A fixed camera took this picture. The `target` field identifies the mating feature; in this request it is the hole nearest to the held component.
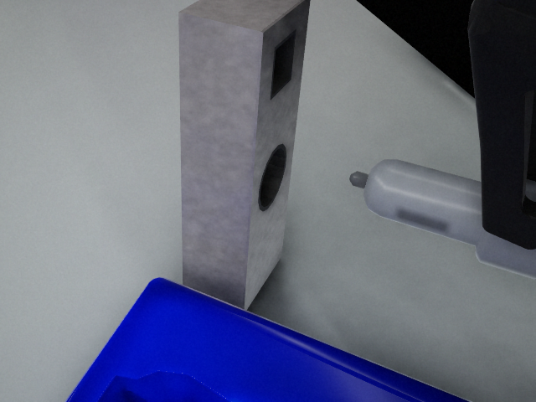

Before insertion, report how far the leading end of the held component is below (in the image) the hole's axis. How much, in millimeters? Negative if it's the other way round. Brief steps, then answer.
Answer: Leading end at (350,177), hole at (272,177)
Gap along the axis ≈ 22.2 mm
Pushed straight in, it lands at (285,157)
Its miss has a component of 22.8 px toward the top of the picture
Scale that way ≈ 3.15 px/mm
Offset = 22.8 / 3.15 = 7.2 mm
=> -7.2
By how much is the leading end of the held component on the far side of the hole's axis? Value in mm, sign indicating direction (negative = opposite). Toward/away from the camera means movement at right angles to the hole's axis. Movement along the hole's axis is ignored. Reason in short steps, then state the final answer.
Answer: Leading end at (350,177), hole at (272,177)
Gap along the axis ≈ 22.2 mm
Pushed straight in, it lands at (285,157)
Its miss has a component of 5.9 px further from the camera
Scale that way ≈ 0.89 px/mm
Offset = 5.9 / 0.89 = 6.6 mm
=> 6.6
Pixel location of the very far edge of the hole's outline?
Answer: (281,179)
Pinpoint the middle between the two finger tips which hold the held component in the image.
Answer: (514,207)
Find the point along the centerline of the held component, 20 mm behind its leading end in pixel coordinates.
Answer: (413,195)
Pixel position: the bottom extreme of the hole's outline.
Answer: (263,207)
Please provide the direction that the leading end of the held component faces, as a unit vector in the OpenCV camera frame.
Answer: [-0.92, -0.29, 0.28]
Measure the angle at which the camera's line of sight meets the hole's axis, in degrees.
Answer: 73
